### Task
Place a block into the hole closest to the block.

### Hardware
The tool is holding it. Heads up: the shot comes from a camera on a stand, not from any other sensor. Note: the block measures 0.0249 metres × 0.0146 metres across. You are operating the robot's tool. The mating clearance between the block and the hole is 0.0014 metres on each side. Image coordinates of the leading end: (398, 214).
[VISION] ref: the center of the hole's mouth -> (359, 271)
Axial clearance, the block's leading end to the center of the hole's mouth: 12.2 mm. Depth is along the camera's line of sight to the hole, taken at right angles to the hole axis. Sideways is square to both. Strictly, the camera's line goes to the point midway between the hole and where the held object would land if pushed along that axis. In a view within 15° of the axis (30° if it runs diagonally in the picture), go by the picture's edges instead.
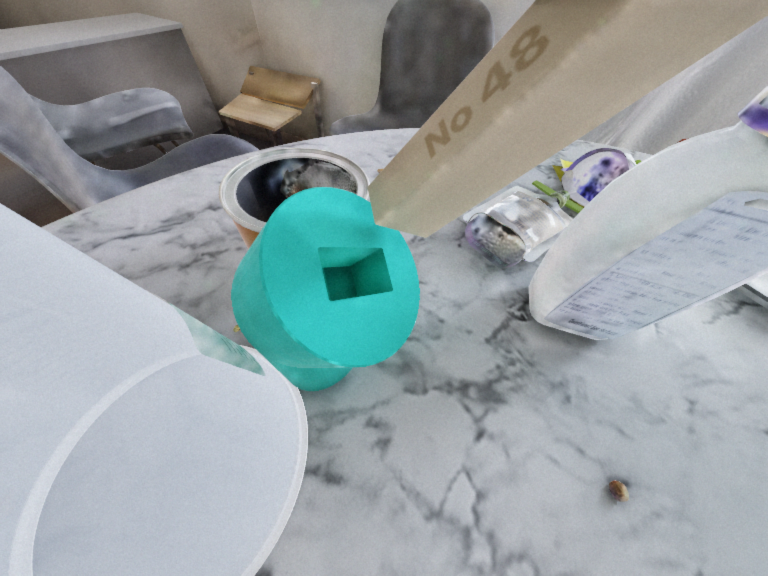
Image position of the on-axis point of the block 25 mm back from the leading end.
(457, 165)
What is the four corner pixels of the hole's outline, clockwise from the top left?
(317, 247), (382, 247), (393, 291), (329, 301)
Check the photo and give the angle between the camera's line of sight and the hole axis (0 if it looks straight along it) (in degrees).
40
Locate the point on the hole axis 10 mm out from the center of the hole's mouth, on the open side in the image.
(377, 261)
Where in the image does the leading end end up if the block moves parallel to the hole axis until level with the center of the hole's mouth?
(376, 229)
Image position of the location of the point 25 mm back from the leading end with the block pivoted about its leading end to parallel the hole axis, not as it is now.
(460, 172)
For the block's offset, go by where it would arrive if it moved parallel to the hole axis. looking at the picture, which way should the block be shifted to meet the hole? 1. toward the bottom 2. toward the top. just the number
1
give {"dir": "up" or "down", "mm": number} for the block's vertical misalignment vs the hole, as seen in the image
{"dir": "up", "mm": 10}
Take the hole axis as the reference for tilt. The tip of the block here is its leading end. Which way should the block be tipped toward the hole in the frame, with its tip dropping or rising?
rising
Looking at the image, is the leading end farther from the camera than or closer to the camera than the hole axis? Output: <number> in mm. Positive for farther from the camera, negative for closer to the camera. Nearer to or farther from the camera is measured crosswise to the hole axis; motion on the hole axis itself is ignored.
19
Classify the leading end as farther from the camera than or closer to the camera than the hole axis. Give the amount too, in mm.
19 mm farther
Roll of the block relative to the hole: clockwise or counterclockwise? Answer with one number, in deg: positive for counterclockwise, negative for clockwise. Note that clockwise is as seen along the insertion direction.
-9
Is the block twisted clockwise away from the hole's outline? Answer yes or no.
Yes
